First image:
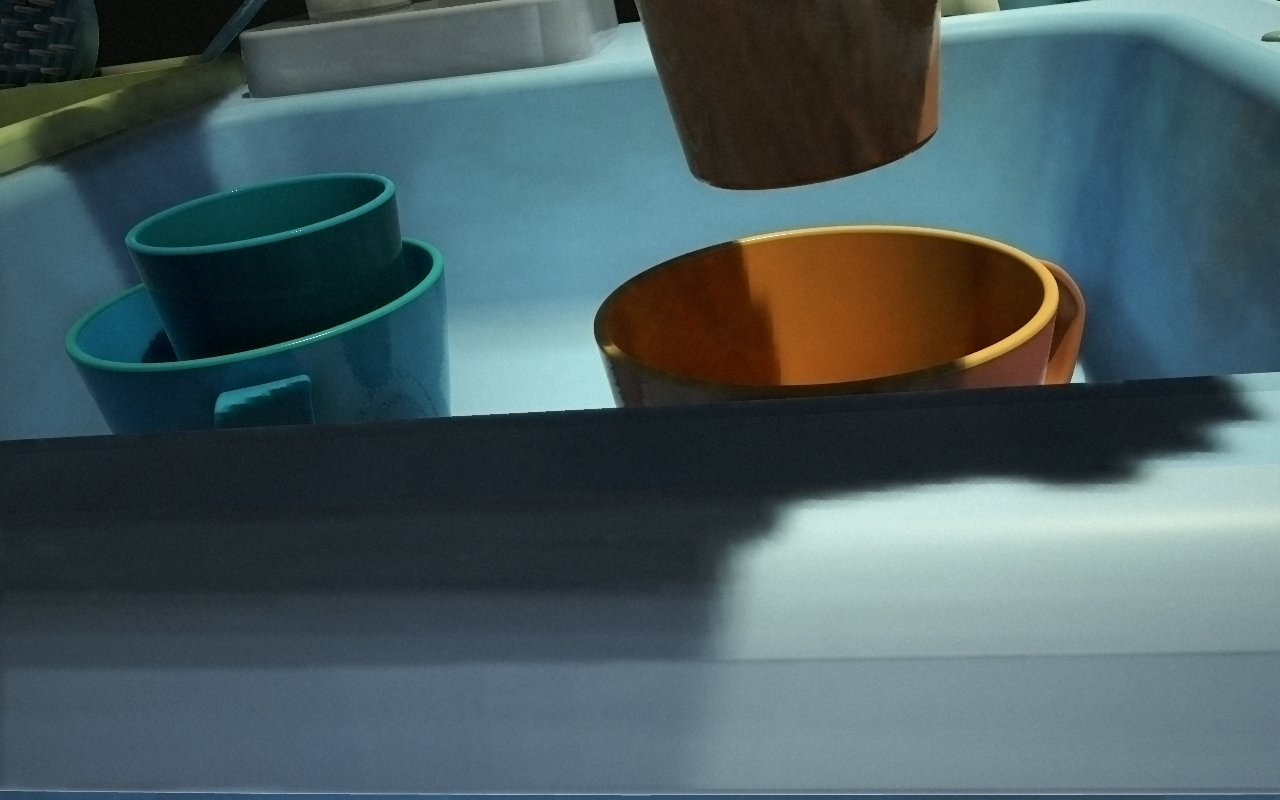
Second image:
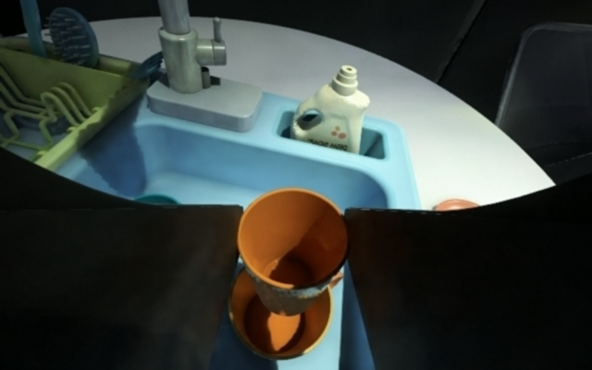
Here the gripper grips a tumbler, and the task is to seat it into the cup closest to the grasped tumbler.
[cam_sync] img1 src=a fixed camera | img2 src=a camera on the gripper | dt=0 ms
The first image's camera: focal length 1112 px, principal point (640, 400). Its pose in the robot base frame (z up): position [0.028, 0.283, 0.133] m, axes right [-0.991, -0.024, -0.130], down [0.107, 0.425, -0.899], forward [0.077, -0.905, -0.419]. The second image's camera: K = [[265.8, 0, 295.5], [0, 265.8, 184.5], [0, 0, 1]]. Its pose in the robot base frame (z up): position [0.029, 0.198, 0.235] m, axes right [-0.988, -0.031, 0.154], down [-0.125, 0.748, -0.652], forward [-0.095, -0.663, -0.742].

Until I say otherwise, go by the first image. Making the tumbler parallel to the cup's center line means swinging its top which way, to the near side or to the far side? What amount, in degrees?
1 degree to the far side
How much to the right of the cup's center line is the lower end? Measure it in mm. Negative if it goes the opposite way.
1
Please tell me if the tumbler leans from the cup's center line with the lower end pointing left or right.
right
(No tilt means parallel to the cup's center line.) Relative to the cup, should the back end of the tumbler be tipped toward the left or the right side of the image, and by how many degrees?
Toward the right side, 5 degrees
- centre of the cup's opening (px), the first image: (816, 293)
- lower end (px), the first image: (812, 151)
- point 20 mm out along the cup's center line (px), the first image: (806, 138)
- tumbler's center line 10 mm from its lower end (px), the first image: (799, 69)
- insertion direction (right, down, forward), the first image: [0.13, 0.90, 0.42]
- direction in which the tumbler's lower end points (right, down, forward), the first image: [0.21, 0.88, 0.42]
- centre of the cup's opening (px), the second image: (282, 297)
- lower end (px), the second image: (287, 284)
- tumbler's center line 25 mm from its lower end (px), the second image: (290, 263)
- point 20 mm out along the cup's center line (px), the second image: (286, 284)
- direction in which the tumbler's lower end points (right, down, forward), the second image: [-0.07, 0.65, 0.76]
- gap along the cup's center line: 18 mm
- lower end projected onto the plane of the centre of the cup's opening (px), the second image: (283, 297)
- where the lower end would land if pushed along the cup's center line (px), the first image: (821, 291)
